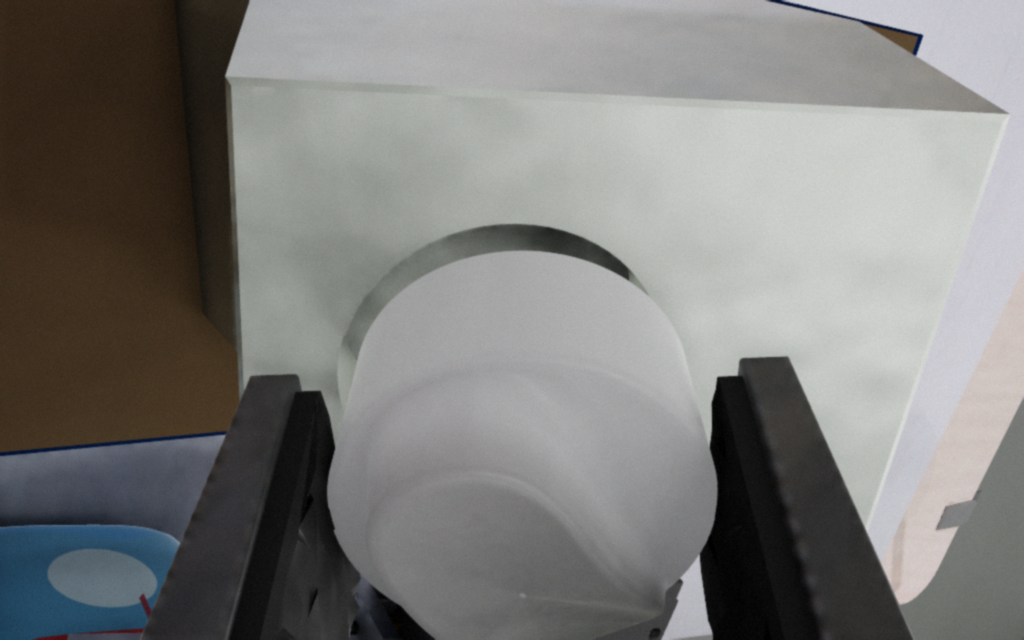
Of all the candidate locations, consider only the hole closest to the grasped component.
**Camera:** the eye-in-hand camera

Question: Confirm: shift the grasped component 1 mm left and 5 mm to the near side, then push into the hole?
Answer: Not yet. That move goes the wrong way. Swing the grasped component's back end 9 degrees right and 3 degrees to the near side, pivoting on its leading end. Move the grasped component 1 mm left and 5 mm to the far side. Then guide it straight in.
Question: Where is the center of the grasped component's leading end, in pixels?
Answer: x=521, y=392
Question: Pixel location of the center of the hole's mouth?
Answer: x=503, y=372
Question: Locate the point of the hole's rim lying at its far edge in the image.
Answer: x=533, y=494
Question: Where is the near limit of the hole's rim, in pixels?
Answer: x=467, y=229
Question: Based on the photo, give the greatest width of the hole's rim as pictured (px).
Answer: 327
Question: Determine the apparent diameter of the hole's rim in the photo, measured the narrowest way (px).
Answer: 271
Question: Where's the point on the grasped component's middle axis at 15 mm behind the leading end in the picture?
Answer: x=522, y=506
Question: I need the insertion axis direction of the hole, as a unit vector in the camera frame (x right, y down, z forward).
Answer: [-0.14, -0.50, 0.85]
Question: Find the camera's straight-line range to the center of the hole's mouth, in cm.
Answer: 11.1 cm
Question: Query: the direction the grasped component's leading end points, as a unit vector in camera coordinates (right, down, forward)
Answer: [0.00, -0.58, 0.82]
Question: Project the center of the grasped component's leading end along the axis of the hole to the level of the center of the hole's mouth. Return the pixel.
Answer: x=505, y=331
